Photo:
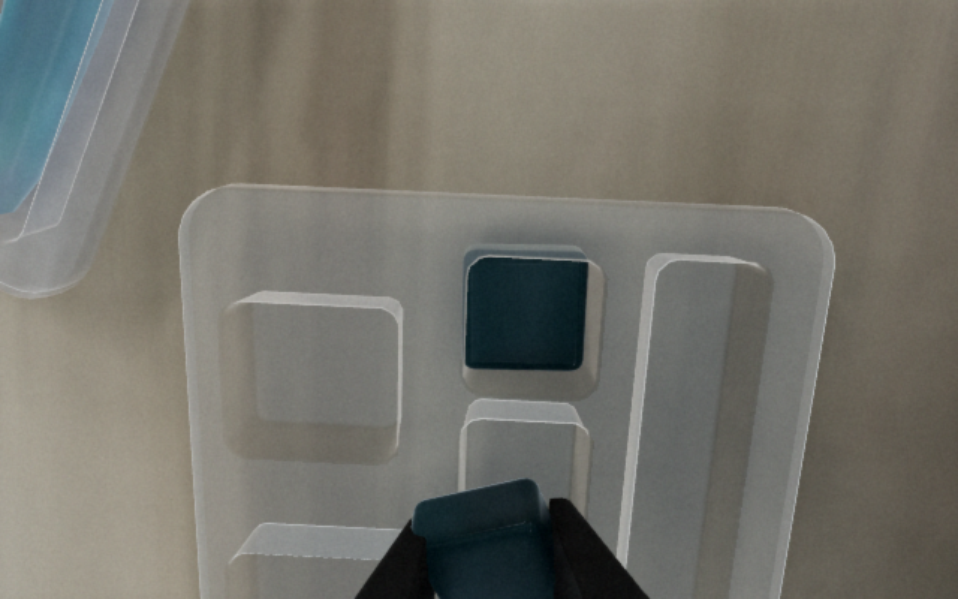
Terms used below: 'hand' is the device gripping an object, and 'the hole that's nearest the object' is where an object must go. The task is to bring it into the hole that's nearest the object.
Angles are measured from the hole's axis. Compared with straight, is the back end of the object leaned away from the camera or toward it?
Away from the camera
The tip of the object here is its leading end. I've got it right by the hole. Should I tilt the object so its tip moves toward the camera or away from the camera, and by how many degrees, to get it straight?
Tip away from the camera, 19°
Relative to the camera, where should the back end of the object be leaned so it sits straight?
Toward the camera
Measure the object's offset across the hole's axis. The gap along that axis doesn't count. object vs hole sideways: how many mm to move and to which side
5 mm, right
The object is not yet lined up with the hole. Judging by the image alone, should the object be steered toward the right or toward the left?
Toward the right
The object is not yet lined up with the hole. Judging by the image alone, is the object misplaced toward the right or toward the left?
Toward the left
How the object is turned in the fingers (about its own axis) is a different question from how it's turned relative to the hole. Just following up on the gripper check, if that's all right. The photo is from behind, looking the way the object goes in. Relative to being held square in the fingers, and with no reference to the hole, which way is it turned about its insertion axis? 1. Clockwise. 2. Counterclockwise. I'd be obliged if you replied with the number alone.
2
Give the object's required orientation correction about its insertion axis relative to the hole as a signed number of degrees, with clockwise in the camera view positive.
21°
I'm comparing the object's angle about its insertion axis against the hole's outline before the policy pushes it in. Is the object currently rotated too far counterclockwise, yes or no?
Yes.
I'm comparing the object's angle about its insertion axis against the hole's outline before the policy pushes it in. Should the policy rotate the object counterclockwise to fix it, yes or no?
No.
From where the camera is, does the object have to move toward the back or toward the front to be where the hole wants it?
front
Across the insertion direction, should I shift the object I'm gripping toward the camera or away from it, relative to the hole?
I should shift it toward the camera.
